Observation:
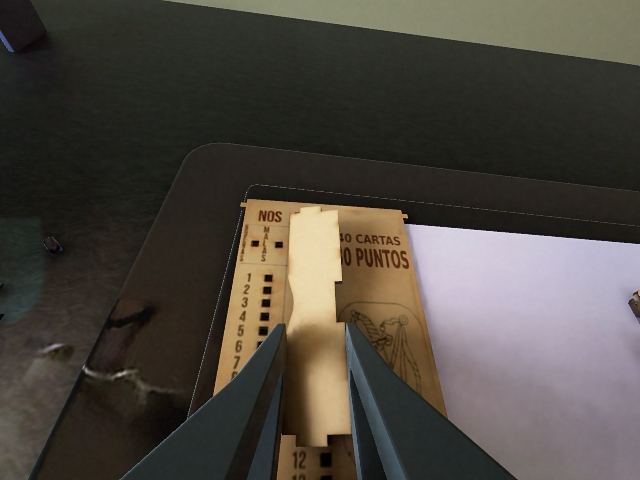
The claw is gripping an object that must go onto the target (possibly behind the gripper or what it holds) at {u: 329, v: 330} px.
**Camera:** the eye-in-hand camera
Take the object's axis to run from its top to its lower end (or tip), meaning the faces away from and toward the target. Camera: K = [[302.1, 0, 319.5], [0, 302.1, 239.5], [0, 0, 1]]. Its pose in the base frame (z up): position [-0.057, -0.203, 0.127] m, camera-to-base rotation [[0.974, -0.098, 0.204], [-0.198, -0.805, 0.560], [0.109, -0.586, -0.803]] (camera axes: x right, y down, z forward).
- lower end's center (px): (315, 304)
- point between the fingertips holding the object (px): (316, 336)
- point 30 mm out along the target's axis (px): (342, 298)
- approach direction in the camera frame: [-0.11, 0.59, 0.80]
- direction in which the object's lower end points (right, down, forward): [0.12, 0.50, 0.86]
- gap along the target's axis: 10.8 mm
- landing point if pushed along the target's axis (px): (313, 315)
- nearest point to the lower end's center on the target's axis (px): (333, 320)

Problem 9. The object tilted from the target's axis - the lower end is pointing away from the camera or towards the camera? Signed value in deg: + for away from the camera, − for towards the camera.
+9.3

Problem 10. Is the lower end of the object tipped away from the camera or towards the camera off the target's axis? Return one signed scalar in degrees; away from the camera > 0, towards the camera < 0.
+9.3

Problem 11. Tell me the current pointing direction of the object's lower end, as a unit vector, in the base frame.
[0.24, 0.05, -0.97]

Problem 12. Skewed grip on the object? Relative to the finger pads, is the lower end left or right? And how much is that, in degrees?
Unclear from this view: somewhere between 2.0 deg right and 33.0 deg right. A closer look or another angle would help.

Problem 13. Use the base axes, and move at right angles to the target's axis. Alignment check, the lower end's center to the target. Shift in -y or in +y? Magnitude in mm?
7.0 mm -y

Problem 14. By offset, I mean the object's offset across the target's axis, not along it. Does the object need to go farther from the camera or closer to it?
Closer to the camera, by 3.6 mm.

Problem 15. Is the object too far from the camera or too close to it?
Too far from the camera, by 3.6 mm.

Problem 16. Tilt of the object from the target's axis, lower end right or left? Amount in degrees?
10.7 deg right

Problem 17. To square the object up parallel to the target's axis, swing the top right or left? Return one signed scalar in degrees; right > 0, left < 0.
+10.7

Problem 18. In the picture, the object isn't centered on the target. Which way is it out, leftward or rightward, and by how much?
Leftward, 8.2 mm

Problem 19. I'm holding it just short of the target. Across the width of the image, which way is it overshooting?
To the left.

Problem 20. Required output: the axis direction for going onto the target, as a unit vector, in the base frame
[0.00, 0.00, -1.00]
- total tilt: 14.2 deg
